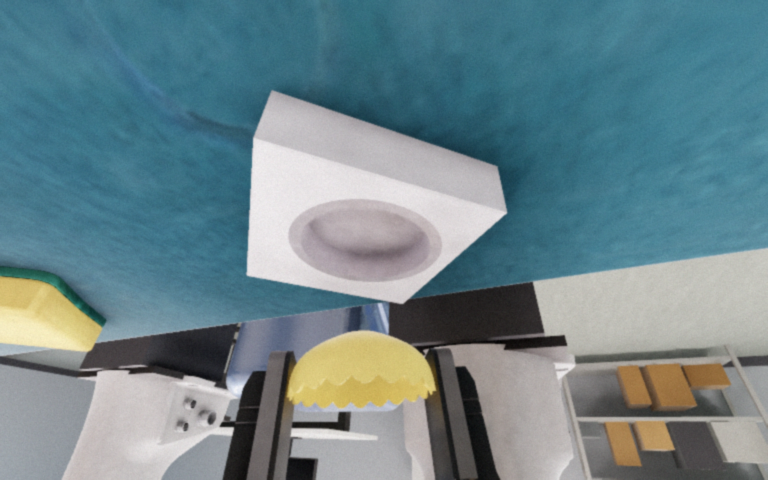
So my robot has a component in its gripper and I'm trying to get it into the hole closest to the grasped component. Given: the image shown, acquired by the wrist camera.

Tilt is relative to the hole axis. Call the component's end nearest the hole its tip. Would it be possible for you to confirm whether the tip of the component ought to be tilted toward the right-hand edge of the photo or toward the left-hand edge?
It ought to be tilted toward the right-hand edge.

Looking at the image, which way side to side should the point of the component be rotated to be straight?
Right

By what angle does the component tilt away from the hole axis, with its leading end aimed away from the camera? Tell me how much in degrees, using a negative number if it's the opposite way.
1.3

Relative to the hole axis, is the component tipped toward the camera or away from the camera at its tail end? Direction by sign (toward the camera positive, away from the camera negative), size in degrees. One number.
1.3

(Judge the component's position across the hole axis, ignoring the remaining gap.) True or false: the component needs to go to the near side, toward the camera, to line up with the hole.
True

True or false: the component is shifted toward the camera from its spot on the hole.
False

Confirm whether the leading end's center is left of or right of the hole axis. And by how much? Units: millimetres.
right, 0.8 mm

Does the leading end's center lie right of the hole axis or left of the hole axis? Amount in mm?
right, 0.8 mm
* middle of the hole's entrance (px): [365, 248]
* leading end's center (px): [360, 337]
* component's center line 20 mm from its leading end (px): [362, 398]
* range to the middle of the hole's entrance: 12.5 cm
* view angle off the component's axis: 72.5 degrees
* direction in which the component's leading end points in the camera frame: [-0.06, -0.83, 0.56]
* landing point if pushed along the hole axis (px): [366, 264]
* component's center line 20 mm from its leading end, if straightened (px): [356, 398]
